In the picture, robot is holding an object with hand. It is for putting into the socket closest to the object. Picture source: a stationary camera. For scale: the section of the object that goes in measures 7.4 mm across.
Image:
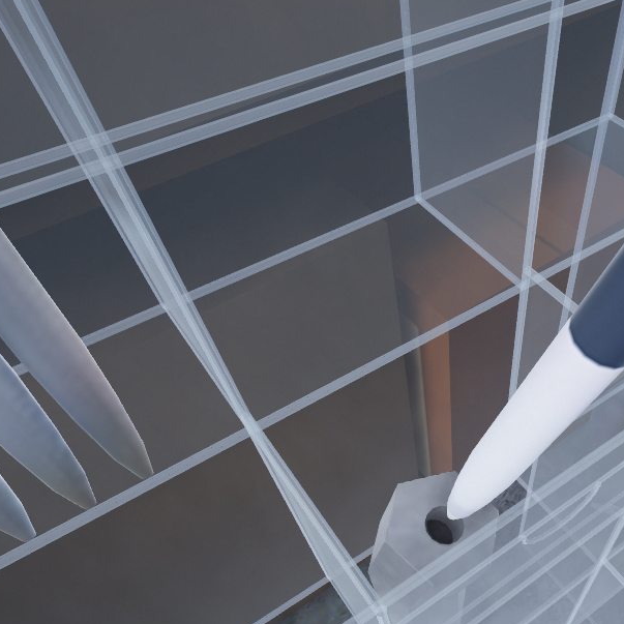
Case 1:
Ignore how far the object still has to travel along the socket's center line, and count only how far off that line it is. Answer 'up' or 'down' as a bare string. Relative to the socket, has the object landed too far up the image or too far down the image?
up
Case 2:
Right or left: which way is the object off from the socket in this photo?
It's off to the right.
